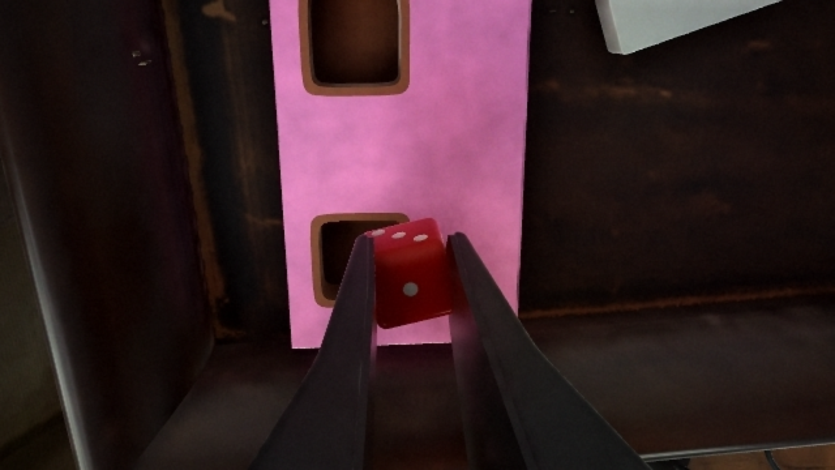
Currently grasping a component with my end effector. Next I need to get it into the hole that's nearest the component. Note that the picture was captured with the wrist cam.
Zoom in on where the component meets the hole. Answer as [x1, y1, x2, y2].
[310, 90, 600, 380]
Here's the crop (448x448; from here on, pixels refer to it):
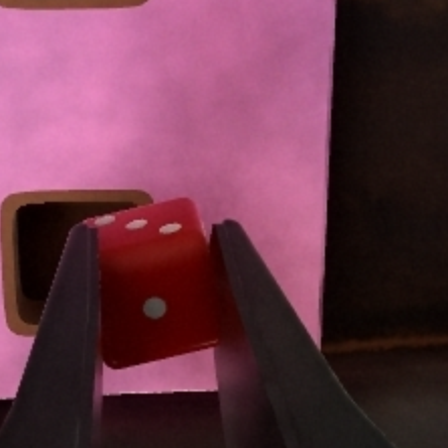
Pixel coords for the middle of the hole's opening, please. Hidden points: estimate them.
[79, 264]
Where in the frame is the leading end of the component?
[147, 256]
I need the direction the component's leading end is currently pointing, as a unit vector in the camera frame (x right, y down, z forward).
[-0.07, -0.35, 0.93]
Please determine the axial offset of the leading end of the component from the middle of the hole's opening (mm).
10 mm
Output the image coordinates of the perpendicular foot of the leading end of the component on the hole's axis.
[79, 291]
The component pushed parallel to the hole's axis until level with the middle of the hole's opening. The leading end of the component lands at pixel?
[142, 232]
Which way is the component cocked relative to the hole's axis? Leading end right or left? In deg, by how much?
right, 1°
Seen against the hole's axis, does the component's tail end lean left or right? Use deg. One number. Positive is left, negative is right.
1
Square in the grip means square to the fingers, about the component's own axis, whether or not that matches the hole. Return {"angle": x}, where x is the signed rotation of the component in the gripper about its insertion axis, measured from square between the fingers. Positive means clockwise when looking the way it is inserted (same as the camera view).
{"angle": -12}
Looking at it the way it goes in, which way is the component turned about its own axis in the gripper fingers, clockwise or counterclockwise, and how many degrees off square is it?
12° counterclockwise
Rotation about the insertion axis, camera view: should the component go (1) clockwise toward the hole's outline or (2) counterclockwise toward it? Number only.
1
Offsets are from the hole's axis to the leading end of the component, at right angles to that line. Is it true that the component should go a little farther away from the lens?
Yes
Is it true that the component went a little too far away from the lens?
No
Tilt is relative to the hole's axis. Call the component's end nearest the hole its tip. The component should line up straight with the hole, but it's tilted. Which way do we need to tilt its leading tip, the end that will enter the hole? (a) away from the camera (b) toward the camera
a
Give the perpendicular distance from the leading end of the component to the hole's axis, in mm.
10 mm
